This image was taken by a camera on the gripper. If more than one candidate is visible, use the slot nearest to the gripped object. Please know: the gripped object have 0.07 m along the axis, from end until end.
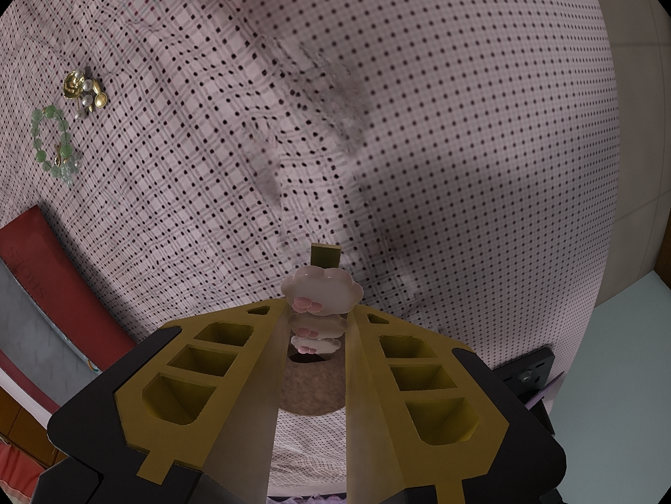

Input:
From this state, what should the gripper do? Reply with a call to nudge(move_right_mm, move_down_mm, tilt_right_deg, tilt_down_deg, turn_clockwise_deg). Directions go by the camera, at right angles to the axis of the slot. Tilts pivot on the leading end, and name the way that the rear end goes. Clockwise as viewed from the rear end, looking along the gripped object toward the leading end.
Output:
nudge(-2.2, 0.0, 1, 5, 0)
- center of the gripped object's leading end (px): (314, 350)
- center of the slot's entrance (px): (309, 351)
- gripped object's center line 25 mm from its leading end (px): (317, 332)
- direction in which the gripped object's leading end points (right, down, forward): [-0.10, 0.57, 0.82]

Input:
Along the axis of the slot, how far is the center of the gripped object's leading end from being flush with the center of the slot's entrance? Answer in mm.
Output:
Unclear from nearly end-on: probably 0 to 5 mm. A side view would settle it.
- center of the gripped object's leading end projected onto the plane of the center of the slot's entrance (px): (314, 352)
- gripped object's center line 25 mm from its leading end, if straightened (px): (318, 338)
